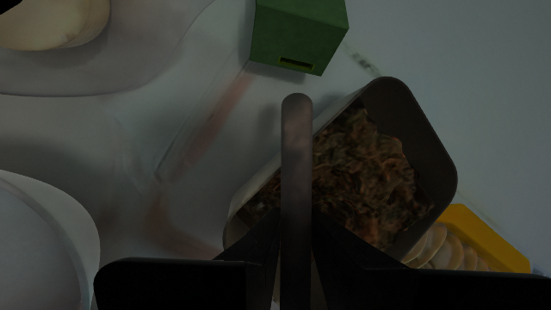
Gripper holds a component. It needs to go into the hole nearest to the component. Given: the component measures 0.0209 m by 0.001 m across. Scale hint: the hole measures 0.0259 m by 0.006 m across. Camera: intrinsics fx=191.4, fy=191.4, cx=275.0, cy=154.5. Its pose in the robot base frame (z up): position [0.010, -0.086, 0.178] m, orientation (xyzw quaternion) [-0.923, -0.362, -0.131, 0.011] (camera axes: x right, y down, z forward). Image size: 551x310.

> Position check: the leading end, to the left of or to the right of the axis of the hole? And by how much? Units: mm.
Right, 0.5 mm
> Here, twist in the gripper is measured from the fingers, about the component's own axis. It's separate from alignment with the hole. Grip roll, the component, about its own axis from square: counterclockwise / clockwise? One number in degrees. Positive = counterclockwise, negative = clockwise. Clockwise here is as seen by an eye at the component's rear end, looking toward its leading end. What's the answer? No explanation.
6
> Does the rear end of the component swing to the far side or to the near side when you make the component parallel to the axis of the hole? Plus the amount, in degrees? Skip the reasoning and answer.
Near side, 1°
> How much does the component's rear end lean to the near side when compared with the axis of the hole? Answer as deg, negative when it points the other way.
-1
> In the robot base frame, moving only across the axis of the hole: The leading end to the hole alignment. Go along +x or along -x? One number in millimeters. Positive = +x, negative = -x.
1.0
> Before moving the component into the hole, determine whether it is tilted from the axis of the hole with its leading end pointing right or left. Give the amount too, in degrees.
0°
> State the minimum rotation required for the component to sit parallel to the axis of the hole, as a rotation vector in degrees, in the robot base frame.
[-1, -1, 0]
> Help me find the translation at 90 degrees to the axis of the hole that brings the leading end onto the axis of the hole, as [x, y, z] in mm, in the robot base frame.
[1.0, -0.6, -2.2]
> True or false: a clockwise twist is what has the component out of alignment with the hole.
False
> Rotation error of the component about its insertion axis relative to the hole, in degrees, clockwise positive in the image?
-19
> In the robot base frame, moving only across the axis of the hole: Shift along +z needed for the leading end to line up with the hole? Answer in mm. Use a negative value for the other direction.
-2.2
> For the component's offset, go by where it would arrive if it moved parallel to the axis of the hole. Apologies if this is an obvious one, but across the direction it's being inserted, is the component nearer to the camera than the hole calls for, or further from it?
nearer
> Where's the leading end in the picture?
[297, 93]
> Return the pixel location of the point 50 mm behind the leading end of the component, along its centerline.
[296, 161]
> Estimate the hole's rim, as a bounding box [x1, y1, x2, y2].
[279, 56, 313, 70]
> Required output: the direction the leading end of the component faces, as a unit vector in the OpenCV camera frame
[0.05, -0.92, 0.38]
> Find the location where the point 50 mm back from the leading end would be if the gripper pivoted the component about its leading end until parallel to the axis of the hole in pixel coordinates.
[297, 160]
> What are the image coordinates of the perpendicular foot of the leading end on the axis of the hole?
[296, 95]
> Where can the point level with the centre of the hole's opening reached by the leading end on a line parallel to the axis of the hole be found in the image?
[297, 61]
